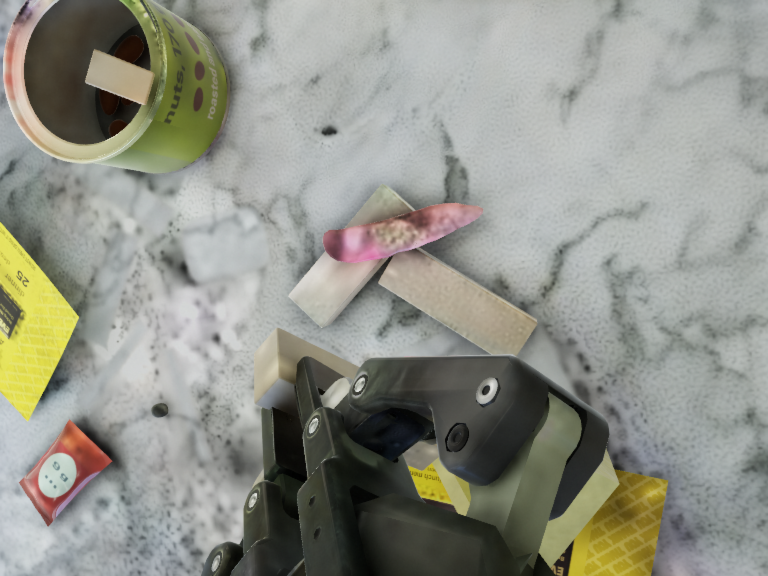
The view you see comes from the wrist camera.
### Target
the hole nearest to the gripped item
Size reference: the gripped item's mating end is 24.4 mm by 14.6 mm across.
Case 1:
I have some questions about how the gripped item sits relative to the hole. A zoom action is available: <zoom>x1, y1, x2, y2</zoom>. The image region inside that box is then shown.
<zoom>220, 166, 630, 576</zoom>
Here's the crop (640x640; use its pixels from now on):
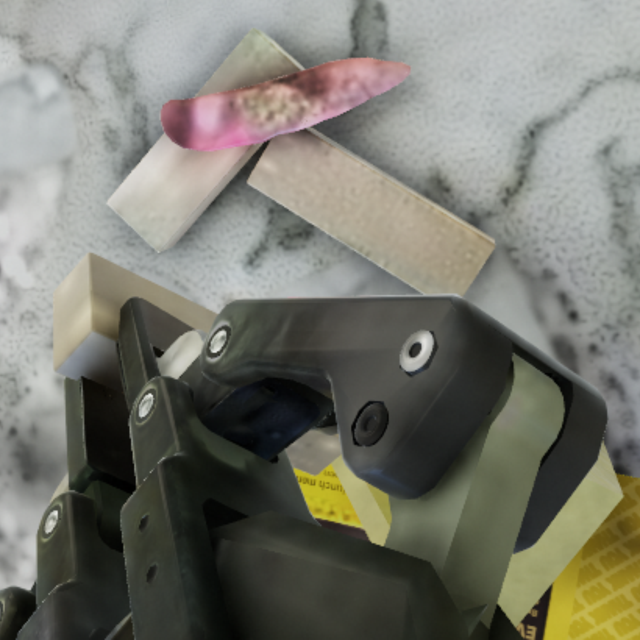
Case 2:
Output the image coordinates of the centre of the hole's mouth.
(396, 487)
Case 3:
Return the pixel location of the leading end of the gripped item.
(324, 421)
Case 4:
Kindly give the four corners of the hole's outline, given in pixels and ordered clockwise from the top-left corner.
(394, 436), (433, 497), (398, 542), (363, 478)
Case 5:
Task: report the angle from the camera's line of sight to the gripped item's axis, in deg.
50°
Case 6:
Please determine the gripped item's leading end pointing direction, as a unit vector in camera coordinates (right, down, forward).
[0.75, 0.44, 0.50]
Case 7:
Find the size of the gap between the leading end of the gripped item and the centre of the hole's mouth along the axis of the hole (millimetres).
30.2 mm
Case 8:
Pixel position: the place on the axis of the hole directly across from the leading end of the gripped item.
(308, 451)
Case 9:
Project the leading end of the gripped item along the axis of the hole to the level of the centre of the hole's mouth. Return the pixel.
(411, 459)
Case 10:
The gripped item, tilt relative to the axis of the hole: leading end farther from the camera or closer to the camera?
farther
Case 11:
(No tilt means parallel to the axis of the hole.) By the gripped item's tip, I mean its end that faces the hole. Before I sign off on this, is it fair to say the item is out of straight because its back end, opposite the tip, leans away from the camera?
No
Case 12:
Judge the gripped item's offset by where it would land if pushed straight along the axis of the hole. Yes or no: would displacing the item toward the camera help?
No
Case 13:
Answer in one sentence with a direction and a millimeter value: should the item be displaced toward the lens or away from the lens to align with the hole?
It should be displaced 1.7 mm away from the lens.
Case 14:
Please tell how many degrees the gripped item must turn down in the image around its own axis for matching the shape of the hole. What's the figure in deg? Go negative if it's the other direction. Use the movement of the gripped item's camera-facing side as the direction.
-14
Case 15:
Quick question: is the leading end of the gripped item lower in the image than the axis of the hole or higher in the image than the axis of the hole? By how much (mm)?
higher, 8.2 mm
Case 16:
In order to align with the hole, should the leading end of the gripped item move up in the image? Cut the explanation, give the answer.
no
